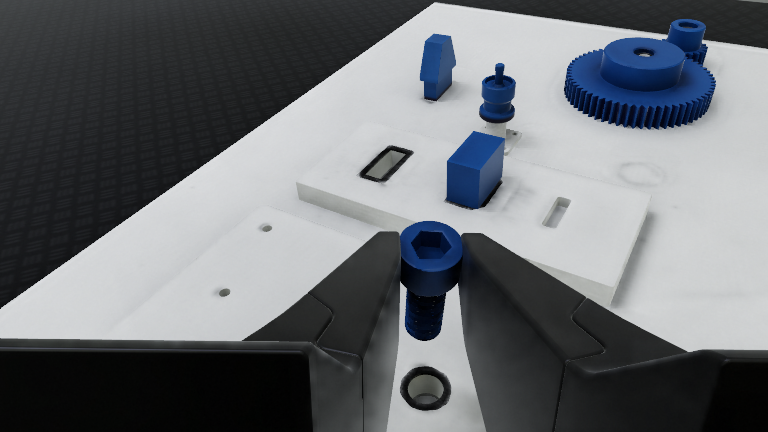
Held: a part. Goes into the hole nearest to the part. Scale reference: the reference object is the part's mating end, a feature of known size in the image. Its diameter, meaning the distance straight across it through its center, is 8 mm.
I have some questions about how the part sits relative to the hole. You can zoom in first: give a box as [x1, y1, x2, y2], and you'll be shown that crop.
[310, 192, 550, 432]
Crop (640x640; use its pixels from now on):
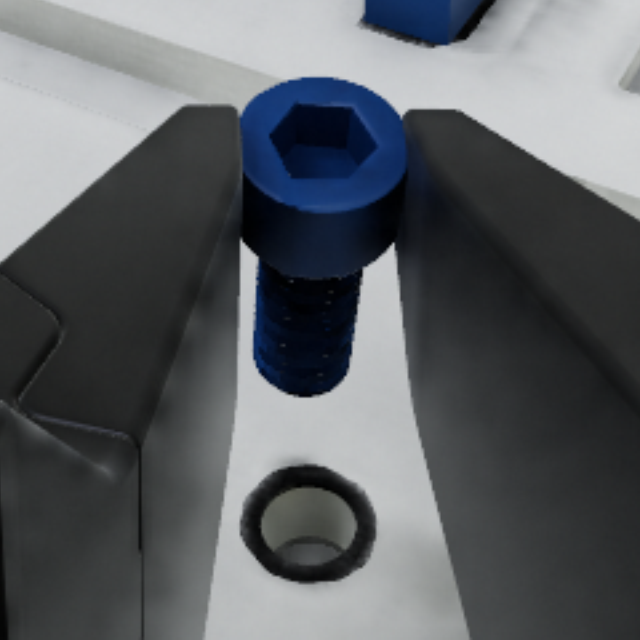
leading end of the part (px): [301, 357]
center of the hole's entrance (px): [308, 522]
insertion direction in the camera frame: [0.06, 0.77, 0.63]
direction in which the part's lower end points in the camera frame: [0.00, 0.68, 0.73]
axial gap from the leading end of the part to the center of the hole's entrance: 23 mm
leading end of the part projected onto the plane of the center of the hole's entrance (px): [306, 520]
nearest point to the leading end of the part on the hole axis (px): [303, 359]

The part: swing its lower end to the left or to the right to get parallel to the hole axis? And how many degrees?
4° right

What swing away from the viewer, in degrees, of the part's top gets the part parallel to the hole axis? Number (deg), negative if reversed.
8

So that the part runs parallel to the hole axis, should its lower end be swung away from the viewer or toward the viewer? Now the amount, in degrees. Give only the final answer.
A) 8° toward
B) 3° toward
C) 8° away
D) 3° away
A
